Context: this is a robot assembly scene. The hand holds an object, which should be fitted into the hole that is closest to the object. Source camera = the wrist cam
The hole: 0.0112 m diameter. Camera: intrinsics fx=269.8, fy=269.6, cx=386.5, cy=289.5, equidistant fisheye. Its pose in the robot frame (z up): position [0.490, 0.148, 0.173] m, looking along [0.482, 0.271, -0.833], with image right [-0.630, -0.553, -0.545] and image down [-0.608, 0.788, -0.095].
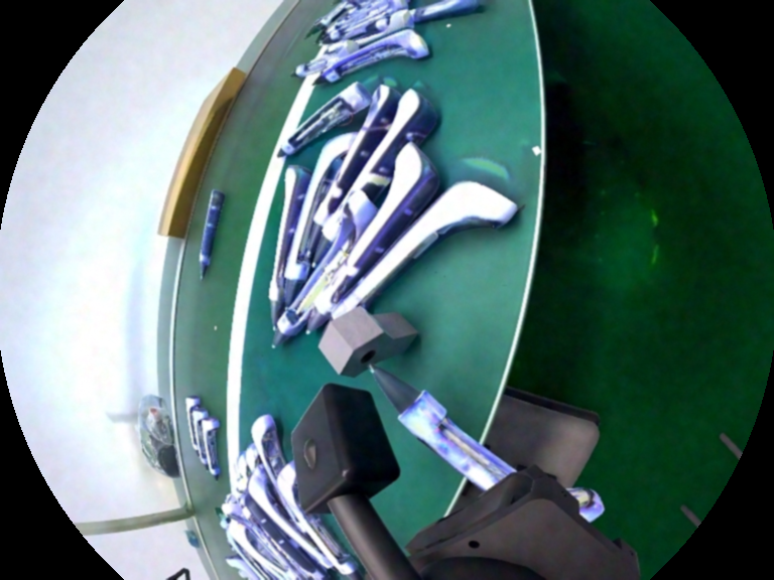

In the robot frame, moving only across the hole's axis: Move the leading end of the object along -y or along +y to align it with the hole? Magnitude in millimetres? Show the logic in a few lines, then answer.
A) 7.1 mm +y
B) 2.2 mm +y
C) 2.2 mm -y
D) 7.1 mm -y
Move right ≈ 2.4 mm, along [0.00, -0.84, -0.54]
Move to the far side ≈ -0.4 mm, along [0.00, 0.54, -0.84]
y: 2.4 × -0.84 + -0.4 × 0.54 = -2.2 mm
=> C
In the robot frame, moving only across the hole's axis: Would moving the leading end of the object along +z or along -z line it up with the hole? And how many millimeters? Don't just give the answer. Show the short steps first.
Move right ≈ 2.4 mm, along [0.00, -0.84, -0.54]
Move to the far side ≈ -0.4 mm, along [0.00, 0.54, -0.84]
z: 2.4 × -0.54 + -0.4 × -0.84 = -1.0 mm
=> 1.0 mm -z
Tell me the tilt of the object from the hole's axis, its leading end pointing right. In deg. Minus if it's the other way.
-7
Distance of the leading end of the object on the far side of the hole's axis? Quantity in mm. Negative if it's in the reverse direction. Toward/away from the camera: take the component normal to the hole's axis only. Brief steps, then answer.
Leading end at (368, 364), hole at (368, 356)
Gap along the axis ≈ 3.6 mm
Pushed straight in, it lands at (364, 359)
Its miss has a component of 0.2 px to the far side
Scale that way ≈ 0.62 px/mm
Offset = 0.2 / 0.62 = 0.3 mm
=> +0.3
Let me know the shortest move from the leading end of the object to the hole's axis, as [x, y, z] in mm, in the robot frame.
[0.0, -2.3, -1.0]
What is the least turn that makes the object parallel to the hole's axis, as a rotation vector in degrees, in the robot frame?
[0, 13, 0]
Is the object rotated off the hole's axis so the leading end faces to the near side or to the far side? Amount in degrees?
11° to the near side
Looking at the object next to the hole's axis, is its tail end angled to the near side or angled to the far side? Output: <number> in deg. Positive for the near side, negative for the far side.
-11
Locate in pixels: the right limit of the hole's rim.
(375, 350)
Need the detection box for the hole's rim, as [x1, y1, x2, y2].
[360, 350, 375, 363]
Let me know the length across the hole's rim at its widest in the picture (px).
19
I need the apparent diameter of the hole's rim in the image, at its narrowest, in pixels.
7
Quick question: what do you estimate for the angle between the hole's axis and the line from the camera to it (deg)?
69
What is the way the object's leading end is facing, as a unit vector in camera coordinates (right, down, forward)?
[-0.74, -0.61, 0.29]
